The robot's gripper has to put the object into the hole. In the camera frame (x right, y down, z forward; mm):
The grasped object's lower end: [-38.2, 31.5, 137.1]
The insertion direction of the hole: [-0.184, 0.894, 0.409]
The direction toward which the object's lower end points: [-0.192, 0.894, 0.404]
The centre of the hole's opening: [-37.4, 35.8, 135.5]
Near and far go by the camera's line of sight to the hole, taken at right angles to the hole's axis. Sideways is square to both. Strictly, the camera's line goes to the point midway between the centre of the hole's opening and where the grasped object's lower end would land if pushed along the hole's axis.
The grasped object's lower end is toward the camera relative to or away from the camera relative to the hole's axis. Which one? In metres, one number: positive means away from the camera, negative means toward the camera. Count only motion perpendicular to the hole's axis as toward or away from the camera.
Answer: 0.0034

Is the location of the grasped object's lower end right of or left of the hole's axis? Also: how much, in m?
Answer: left, 0.0007 m

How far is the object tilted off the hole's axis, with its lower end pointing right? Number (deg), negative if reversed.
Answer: -1
